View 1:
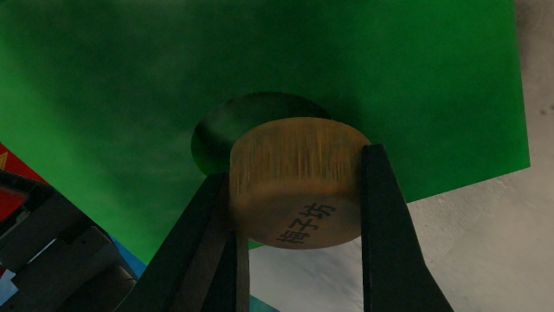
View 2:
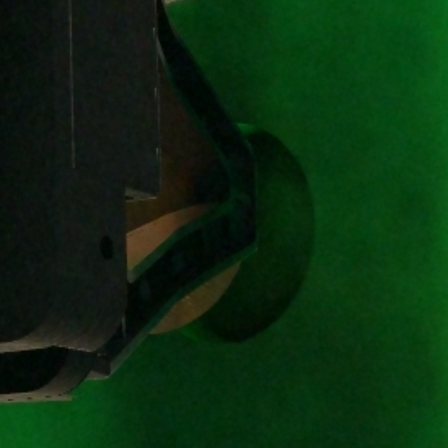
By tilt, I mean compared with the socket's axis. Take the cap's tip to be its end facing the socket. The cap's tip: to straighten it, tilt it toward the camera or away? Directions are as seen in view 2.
Toward, by 5°.
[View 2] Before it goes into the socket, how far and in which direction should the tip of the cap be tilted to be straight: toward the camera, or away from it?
5° toward the camera
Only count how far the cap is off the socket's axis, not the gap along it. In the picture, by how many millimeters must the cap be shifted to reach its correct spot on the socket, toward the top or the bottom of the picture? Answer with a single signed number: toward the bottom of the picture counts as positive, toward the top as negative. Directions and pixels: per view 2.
-1.5 mm
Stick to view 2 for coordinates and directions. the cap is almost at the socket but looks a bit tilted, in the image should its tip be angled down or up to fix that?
its tip should be angled up.
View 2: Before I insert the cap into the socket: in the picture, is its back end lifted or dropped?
Lifted
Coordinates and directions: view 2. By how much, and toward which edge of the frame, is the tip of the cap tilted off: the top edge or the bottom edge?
10° toward the bottom edge
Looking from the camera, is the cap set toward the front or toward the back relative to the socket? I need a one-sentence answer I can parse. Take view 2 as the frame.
It is set toward the back.
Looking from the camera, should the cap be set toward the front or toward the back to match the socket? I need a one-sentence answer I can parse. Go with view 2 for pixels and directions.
It should be set toward the front.
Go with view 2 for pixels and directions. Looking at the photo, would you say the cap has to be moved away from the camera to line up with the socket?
No
